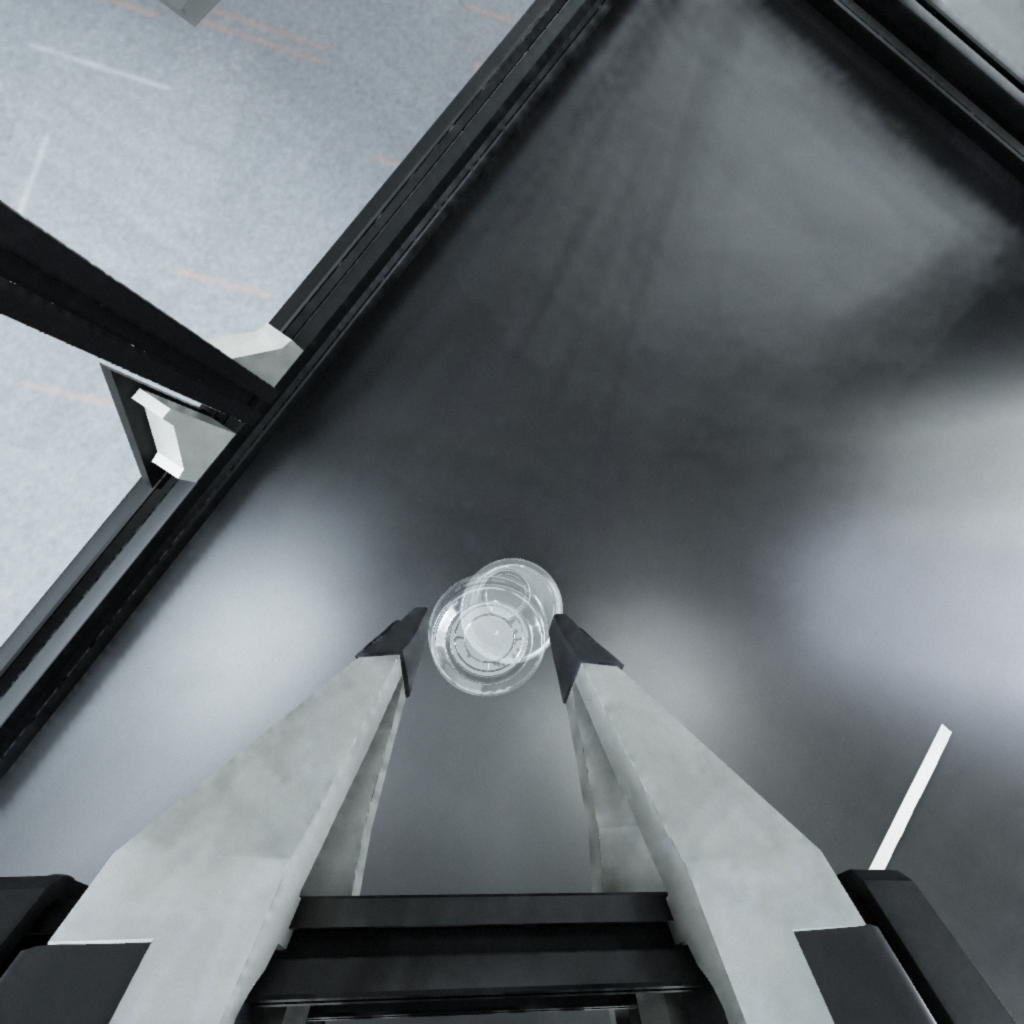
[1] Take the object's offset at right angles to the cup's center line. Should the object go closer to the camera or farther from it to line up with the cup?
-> Closer

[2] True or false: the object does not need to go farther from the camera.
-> True

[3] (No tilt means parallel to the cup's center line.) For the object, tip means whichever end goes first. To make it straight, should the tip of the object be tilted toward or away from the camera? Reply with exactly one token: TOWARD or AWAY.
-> AWAY

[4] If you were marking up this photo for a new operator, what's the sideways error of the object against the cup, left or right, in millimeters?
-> Left, 11 mm

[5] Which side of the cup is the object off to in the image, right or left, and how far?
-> Left, 11 mm

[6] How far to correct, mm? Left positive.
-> -11 mm
